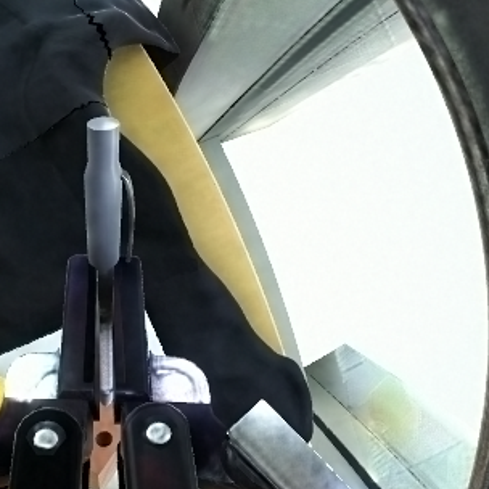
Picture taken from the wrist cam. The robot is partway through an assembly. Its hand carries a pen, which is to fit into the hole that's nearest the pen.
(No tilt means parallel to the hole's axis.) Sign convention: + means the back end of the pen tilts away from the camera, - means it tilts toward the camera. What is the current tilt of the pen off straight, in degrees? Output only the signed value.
-11.3
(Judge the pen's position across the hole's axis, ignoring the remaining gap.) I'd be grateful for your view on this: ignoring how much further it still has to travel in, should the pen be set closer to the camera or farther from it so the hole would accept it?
closer
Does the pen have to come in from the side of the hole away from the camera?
Yes
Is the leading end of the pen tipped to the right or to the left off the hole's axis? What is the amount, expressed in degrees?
0.0°
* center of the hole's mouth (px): (104, 439)
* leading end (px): (105, 404)
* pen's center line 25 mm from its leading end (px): (105, 387)
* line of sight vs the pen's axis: 18.6°
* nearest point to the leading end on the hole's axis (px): (103, 428)
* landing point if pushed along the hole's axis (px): (106, 416)
